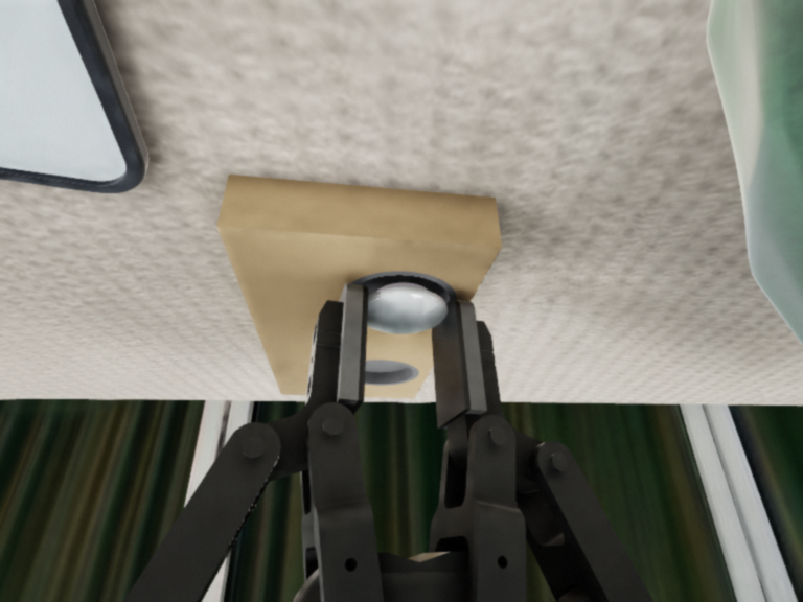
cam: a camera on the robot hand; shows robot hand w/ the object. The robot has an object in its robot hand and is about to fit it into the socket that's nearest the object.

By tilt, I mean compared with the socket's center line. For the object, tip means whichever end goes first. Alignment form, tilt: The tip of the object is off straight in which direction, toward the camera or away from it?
The tip is off straight by 2° away from the camera.

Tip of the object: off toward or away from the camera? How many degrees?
Away, 2°

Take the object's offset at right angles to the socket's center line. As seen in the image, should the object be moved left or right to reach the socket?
Left

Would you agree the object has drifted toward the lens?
Yes
